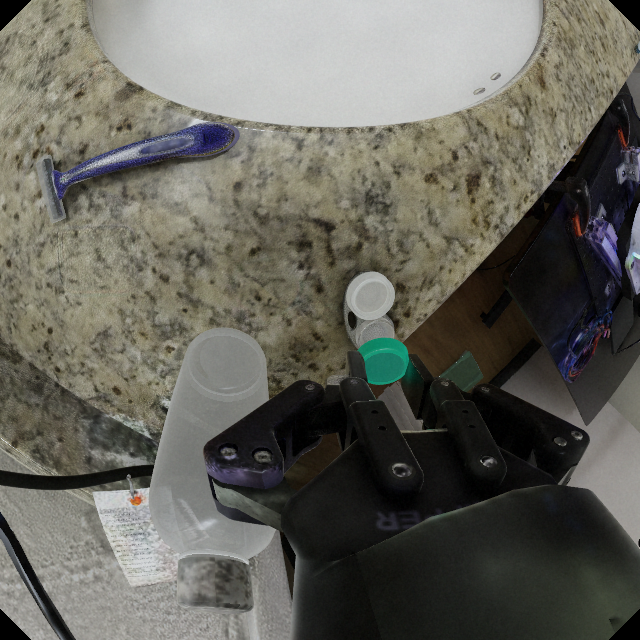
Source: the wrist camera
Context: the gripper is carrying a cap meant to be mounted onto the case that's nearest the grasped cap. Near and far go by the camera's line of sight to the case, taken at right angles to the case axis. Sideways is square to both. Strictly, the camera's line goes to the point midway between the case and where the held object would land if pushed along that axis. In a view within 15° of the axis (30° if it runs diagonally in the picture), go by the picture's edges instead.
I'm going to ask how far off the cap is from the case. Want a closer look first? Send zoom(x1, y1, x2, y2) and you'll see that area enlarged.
zoom(320, 270, 440, 390)
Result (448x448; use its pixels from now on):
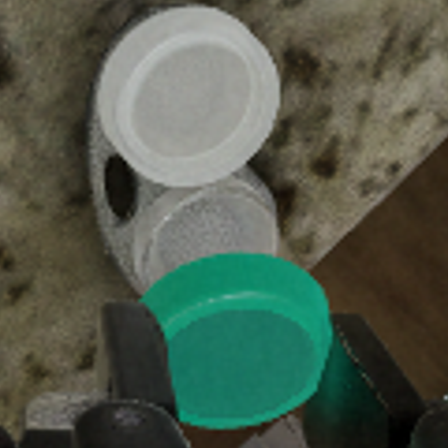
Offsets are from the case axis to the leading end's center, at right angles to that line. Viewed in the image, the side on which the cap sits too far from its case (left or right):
Left
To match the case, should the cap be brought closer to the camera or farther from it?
Farther
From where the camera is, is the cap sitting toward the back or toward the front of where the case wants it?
front
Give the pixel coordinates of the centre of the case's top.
(211, 253)
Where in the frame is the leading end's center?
(229, 326)
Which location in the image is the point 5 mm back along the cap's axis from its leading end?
(233, 349)
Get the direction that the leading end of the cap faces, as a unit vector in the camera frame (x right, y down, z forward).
[0.04, -0.62, 0.79]
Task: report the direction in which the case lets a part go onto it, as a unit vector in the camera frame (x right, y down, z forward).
[-0.21, -0.47, 0.86]
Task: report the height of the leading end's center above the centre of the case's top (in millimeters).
34.3 mm
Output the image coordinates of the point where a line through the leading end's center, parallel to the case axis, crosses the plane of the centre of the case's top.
(158, 217)
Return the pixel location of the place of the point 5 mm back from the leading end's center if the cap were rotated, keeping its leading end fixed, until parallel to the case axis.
(241, 345)
